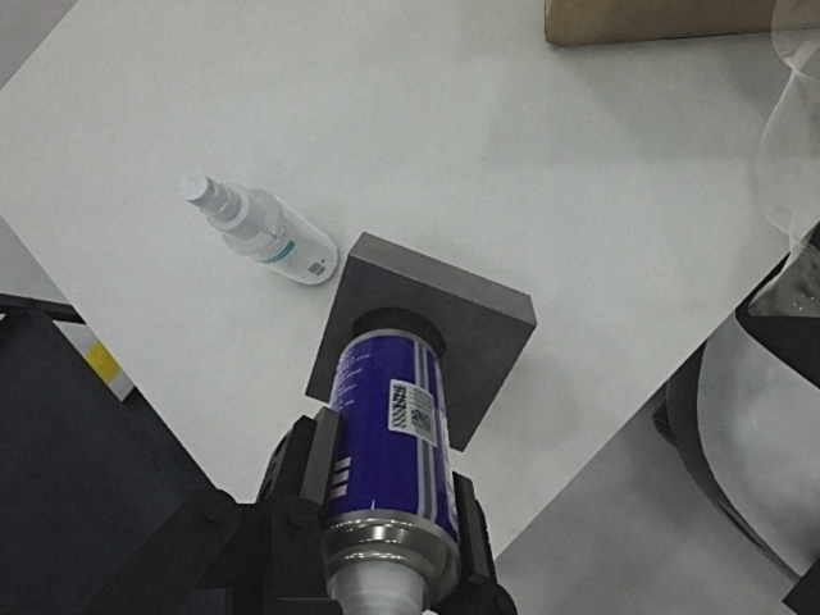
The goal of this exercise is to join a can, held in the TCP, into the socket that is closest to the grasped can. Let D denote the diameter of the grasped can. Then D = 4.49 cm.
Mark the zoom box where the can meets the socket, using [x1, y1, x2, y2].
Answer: [170, 135, 650, 615]
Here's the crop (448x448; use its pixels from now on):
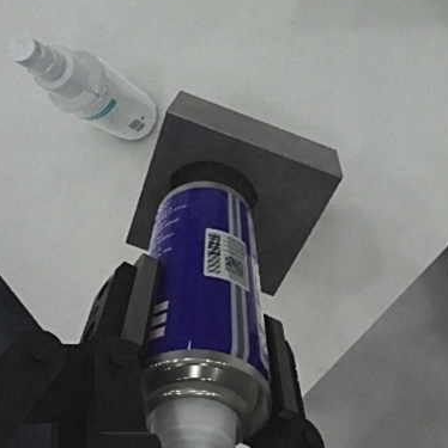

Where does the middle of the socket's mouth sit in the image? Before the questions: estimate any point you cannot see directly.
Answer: [209, 203]

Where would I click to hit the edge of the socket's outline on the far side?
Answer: [199, 240]

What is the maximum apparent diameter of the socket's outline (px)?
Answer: 97

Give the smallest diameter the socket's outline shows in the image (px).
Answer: 81

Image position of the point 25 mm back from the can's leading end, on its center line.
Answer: [202, 256]

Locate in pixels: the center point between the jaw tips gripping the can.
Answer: [200, 312]

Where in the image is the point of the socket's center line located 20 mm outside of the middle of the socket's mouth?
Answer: [203, 227]

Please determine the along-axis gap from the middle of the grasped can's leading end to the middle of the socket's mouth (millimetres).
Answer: 17.9

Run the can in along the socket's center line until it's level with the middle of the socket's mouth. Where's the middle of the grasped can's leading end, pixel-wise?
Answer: [210, 200]

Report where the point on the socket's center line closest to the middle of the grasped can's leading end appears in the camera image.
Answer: [204, 224]

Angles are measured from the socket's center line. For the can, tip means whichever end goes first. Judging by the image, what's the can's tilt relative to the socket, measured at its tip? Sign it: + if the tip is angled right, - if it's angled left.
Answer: -8°

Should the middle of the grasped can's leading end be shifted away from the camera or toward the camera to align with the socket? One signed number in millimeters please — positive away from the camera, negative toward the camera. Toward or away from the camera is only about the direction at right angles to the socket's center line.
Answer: +2.2
